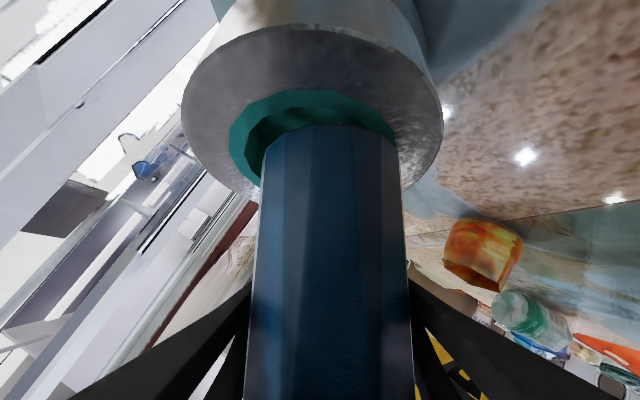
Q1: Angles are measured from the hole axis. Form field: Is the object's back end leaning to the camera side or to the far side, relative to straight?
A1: The back end leans 4.0° to the far side.

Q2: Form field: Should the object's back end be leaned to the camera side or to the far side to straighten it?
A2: The back end should be leaned 4.0° to the camera side.

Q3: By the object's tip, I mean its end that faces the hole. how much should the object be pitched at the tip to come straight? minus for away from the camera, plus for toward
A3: -4.0°

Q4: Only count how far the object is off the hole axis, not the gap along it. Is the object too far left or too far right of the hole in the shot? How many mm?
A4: Right, 11 mm

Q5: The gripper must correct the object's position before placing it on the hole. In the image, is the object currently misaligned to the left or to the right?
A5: To the right

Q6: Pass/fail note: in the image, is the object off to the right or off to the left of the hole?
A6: Off to the right
